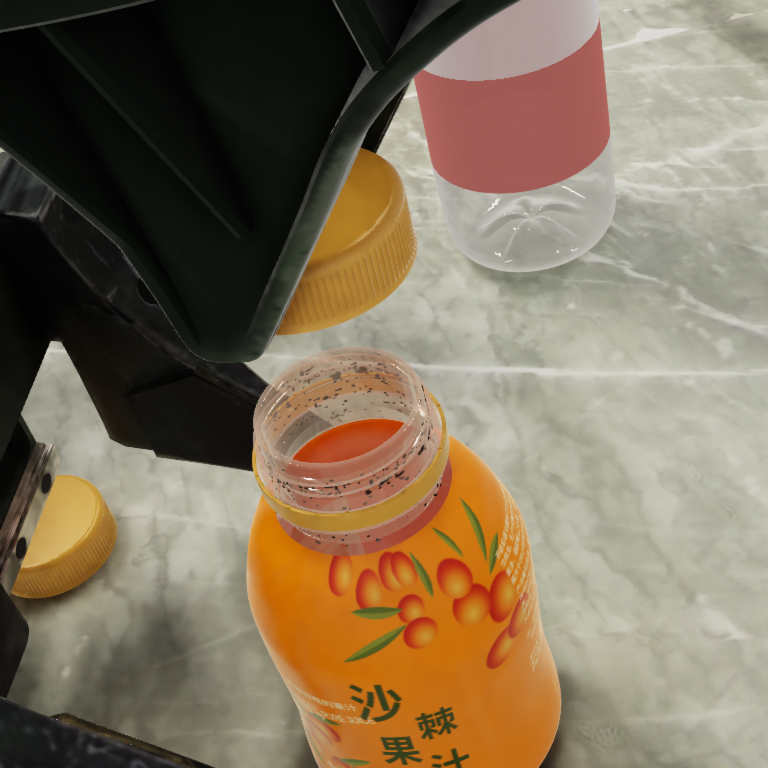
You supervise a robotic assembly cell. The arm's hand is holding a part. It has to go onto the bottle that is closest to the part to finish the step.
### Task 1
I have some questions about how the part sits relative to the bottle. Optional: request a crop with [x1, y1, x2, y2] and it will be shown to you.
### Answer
[60, 80, 510, 530]
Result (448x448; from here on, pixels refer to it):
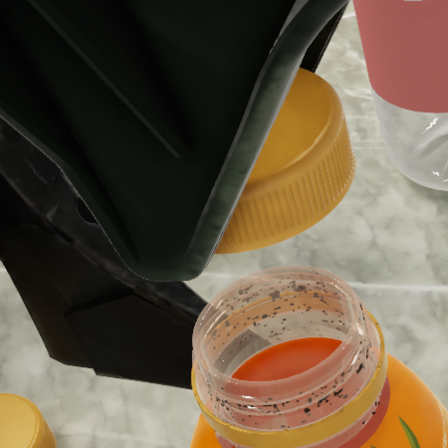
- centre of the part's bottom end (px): x=246, y=181
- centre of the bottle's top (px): x=275, y=322
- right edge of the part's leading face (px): x=352, y=149
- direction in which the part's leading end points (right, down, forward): [0.19, 0.72, 0.66]
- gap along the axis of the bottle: 34.5 mm
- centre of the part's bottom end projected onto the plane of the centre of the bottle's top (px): x=288, y=316

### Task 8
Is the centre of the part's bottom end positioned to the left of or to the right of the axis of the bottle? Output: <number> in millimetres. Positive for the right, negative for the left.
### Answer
2.8

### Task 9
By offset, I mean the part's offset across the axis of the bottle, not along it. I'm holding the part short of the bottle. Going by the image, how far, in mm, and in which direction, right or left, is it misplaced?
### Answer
2.8 mm, right

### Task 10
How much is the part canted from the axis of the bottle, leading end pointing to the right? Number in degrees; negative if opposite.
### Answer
-1

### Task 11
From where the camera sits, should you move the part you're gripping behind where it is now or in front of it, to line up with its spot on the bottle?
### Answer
In front

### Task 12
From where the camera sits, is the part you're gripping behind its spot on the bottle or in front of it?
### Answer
Behind

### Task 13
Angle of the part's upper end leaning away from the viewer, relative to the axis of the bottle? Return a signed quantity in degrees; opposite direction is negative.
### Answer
0
